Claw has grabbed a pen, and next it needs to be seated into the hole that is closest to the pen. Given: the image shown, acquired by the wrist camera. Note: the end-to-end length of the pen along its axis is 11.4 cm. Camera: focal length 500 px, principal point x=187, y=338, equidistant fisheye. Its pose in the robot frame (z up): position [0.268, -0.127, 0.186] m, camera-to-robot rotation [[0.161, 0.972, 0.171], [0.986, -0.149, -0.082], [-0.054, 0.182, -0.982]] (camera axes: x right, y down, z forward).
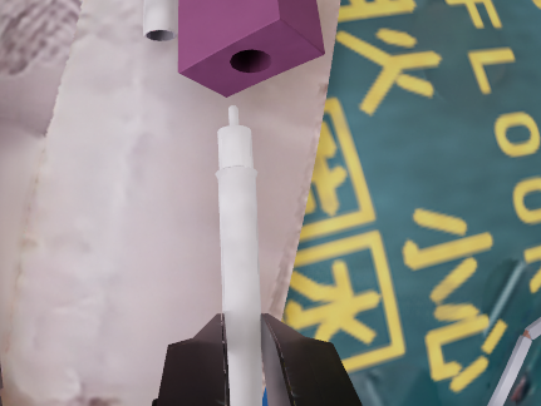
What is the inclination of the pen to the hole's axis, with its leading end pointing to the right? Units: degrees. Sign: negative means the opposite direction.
-1
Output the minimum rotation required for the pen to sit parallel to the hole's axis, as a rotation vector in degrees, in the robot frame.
[0, -5, -1]
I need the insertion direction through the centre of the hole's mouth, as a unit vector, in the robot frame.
[-0.96, 0.14, -0.25]
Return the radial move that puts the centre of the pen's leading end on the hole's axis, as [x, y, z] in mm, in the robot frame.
[0.6, 5.8, 1.2]
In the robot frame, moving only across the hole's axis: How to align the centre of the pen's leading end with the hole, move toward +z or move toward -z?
+z
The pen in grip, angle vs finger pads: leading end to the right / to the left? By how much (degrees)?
Left, 1°
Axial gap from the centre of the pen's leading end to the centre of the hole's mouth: 15.3 mm
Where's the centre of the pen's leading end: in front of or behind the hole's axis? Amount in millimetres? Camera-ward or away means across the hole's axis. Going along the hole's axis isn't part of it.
Behind, 0.9 mm
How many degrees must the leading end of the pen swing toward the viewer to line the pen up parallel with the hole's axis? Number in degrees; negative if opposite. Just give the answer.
-5
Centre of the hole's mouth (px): x=251, y=61
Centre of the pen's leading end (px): x=232, y=105
